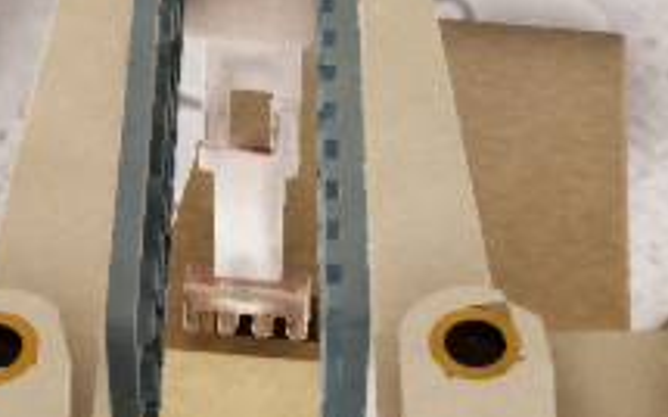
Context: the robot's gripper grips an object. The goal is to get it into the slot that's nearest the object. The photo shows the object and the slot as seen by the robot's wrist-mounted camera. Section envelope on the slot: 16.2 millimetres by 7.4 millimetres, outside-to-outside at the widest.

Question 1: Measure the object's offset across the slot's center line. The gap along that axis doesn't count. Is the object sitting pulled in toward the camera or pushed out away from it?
Pulled in toward the camera, 2.4 mm.

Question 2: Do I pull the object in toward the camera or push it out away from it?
Push it out away from the camera, 2.4 mm.

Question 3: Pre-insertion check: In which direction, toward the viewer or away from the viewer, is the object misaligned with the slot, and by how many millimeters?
Toward the viewer, 2.4 mm

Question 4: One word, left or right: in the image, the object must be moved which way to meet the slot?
right

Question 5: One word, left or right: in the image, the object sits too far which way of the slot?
left

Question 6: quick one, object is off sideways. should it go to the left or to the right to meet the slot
to the right
